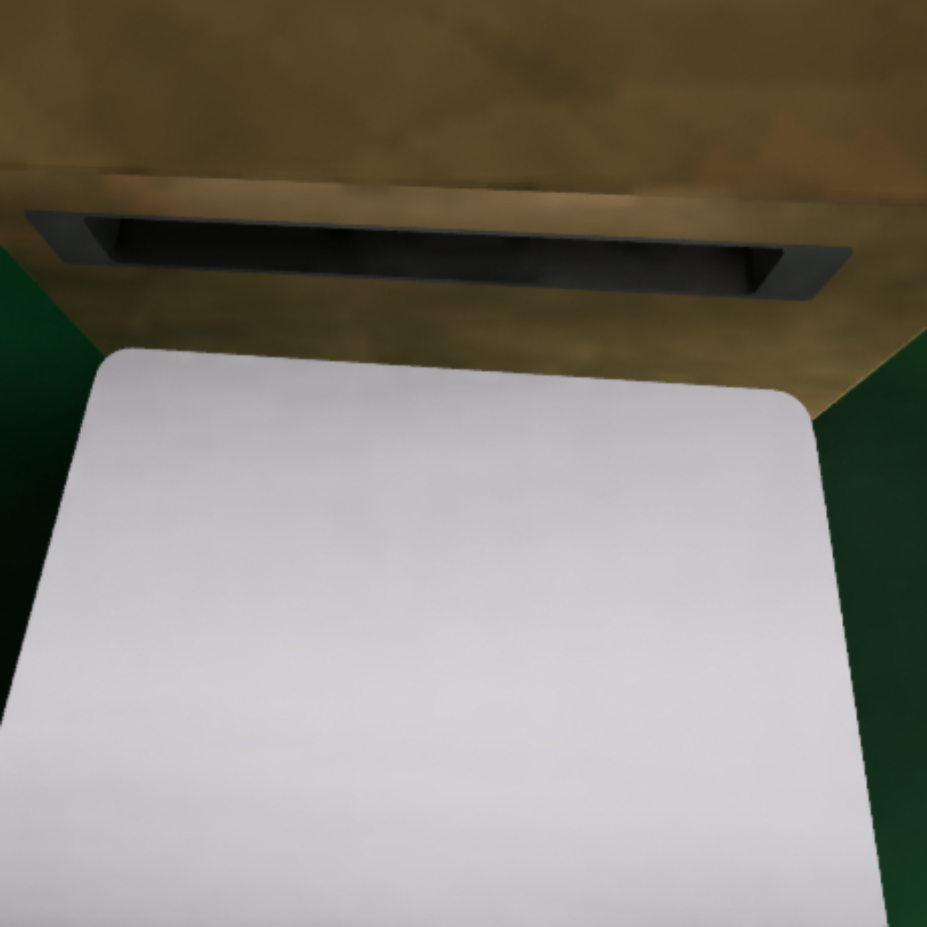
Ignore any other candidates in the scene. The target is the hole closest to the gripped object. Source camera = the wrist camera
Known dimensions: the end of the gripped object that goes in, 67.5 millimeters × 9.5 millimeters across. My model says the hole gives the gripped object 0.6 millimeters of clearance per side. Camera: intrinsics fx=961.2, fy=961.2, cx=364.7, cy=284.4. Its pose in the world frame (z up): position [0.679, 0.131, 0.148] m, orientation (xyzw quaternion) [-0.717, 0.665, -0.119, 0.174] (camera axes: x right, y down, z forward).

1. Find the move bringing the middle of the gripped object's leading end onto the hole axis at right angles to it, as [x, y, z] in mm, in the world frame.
[0.0, 2.9, 2.7]
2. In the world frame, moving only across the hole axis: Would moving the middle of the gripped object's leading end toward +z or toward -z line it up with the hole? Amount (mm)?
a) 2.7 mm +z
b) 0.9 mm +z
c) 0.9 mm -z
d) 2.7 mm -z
a
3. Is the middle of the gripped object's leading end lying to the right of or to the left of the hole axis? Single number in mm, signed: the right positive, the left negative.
2.9
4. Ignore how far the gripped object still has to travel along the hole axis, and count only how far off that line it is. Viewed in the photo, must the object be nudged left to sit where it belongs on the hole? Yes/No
Yes
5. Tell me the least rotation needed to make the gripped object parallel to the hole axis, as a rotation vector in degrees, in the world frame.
[0, -7, 0]
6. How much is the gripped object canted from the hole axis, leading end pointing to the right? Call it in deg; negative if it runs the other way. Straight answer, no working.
0
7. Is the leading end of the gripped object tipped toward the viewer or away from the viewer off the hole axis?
Away
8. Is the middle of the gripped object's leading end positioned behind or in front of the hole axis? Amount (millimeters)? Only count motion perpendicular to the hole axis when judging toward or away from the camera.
Behind, 2.6 mm
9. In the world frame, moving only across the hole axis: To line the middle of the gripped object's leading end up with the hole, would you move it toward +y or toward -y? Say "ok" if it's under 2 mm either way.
+y
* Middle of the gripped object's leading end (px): (442, 385)
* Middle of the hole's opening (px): (421, 256)
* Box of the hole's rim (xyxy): [79, 216, 787, 294]
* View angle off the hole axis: 64 degrees
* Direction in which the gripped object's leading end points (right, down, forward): [0.10, -0.85, 0.51]
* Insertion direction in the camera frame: [0.09, -0.91, 0.40]
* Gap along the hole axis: 12.8 mm
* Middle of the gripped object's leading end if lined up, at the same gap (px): (413, 374)
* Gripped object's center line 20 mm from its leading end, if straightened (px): (430, 594)
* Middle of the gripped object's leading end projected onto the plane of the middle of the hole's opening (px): (449, 268)
